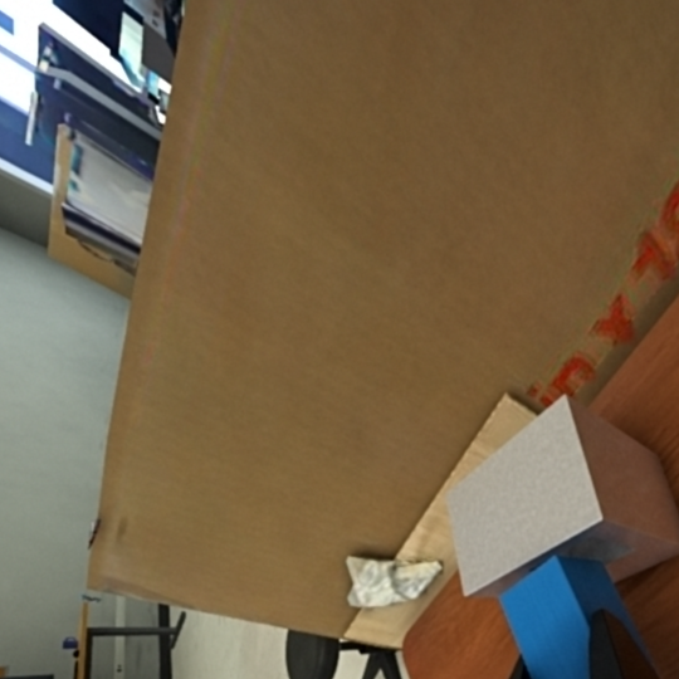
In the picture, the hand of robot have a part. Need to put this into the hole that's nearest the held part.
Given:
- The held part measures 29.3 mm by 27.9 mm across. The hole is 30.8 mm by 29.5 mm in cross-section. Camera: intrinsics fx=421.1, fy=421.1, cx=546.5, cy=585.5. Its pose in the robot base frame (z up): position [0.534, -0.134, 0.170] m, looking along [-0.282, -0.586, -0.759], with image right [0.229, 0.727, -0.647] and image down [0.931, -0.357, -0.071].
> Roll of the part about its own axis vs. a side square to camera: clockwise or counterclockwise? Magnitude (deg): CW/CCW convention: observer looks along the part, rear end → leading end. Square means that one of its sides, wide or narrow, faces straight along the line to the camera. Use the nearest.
32° counterclockwise
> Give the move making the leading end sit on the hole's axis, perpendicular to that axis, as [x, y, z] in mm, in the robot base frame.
[0.0, 7.6, -11.9]
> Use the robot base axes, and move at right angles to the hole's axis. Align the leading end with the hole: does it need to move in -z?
yes
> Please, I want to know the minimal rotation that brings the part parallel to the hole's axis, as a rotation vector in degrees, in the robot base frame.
[0, -5, -8]
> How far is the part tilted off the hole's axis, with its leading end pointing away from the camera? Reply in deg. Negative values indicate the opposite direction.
1
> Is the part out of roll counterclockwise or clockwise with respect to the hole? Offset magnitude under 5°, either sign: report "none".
none
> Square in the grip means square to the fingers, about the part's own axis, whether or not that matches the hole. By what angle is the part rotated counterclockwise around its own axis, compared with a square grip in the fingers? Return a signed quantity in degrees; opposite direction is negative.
0
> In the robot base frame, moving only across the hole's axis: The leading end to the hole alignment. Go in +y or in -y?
+y
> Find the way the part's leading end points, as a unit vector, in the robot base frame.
[-0.99, -0.15, 0.09]
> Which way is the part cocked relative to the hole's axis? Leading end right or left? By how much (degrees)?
10° left
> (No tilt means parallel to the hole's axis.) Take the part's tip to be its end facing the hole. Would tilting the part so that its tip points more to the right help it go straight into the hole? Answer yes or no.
yes
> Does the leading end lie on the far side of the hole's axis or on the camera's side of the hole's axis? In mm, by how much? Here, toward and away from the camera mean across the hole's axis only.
6 mm to the camera's side
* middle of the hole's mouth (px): [583, 560]
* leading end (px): [551, 577]
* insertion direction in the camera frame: [-0.23, -0.93, 0.28]
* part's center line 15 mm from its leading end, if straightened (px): [561, 617]
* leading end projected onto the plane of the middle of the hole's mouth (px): [547, 564]
